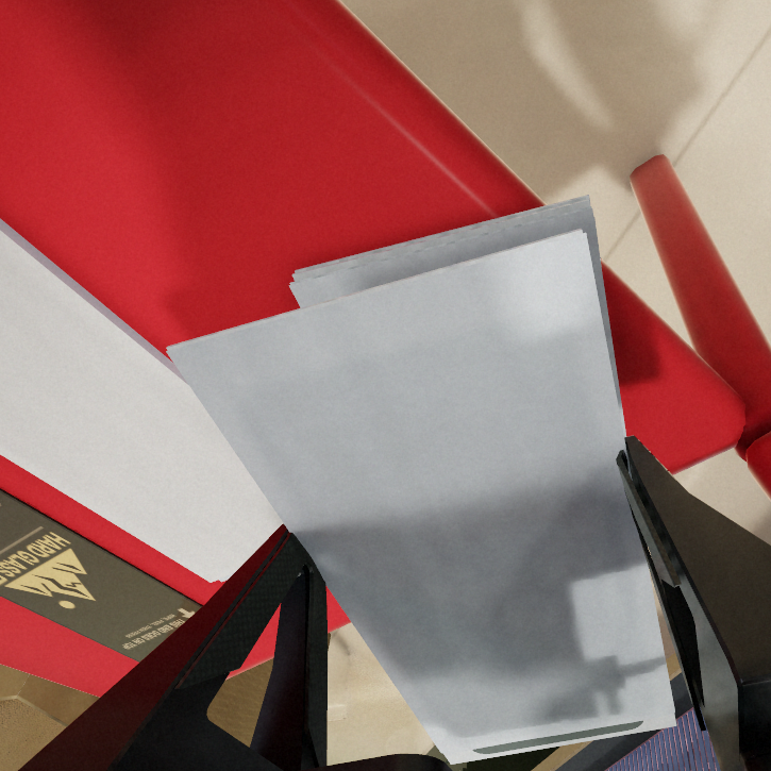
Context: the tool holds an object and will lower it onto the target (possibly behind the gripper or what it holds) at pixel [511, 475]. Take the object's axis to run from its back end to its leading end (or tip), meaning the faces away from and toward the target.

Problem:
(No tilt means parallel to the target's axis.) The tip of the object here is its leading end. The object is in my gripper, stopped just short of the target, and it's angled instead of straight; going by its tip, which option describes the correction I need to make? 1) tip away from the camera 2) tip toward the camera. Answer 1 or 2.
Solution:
2
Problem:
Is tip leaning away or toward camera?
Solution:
away
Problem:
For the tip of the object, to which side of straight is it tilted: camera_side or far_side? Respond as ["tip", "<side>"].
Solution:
["tip", "far_side"]
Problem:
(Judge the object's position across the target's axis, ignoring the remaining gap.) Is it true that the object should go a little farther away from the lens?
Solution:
Yes
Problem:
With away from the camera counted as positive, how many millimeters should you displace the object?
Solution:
13.9 mm
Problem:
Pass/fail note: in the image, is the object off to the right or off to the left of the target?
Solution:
Off to the left
